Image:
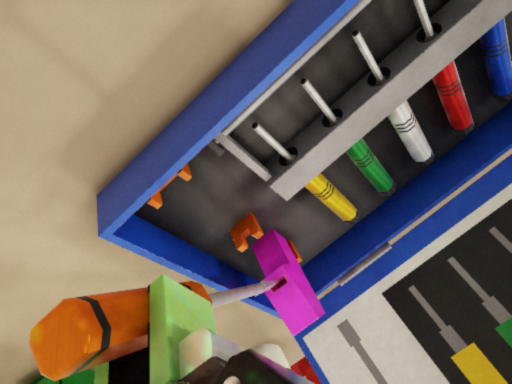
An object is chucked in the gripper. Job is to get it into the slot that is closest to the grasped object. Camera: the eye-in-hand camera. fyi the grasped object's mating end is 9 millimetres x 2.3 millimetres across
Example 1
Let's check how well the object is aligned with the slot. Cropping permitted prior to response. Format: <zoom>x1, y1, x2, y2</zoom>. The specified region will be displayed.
<zoom>230, 240, 330, 340</zoom>
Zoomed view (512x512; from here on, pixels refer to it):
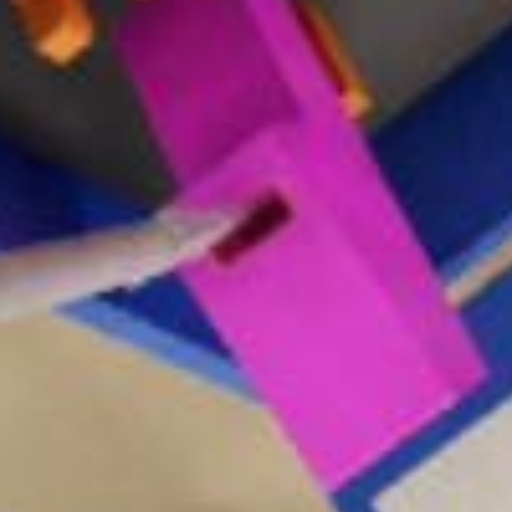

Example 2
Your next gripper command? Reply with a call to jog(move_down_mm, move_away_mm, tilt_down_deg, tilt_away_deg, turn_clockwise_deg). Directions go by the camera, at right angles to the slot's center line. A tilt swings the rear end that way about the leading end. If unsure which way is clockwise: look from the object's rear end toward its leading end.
jog(0.4, -2.8, 0, 1, 0)
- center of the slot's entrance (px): (247, 225)
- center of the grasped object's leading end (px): (219, 229)
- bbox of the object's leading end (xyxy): [187, 201, 252, 258]
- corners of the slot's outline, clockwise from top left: (201, 236), (271, 181), (294, 214), (223, 269)
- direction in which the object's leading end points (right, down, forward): [0.36, 0.14, 0.92]
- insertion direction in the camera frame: [0.37, 0.13, 0.92]
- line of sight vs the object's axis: 19 degrees
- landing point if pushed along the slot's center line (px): (226, 228)
